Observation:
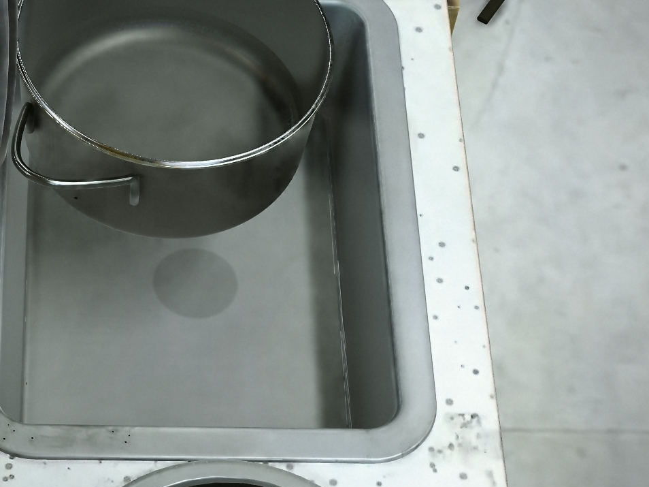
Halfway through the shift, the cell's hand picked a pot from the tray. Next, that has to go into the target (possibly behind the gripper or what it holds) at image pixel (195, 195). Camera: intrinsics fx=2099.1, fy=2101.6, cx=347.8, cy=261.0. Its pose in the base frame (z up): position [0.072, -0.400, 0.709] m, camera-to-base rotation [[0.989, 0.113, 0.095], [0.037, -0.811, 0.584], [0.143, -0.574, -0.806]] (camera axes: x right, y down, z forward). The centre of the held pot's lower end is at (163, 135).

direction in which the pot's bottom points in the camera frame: [-0.15, 0.58, 0.80]
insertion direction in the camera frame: [-0.14, 0.57, 0.81]
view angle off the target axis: 37 degrees
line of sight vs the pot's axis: 39 degrees
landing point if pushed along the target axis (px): (162, 148)
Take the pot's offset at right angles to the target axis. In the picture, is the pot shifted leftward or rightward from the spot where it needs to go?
It's shifted leftward.
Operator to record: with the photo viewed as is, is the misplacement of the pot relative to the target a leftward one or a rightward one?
Leftward
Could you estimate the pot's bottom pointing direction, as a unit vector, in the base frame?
[0.00, 0.00, -1.00]
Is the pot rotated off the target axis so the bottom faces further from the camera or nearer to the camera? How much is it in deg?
0 degrees
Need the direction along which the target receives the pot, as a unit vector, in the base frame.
[0.00, 0.00, -1.00]
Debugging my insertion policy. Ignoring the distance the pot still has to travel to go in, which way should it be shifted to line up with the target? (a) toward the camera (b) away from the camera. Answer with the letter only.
a
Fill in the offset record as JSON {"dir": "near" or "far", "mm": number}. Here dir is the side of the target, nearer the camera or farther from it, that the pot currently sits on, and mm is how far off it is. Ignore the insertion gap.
{"dir": "far", "mm": 22.4}
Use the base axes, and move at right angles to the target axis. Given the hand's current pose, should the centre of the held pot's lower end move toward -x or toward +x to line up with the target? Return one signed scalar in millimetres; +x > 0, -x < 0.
16.0
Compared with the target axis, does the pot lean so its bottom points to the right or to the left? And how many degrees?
0 degrees
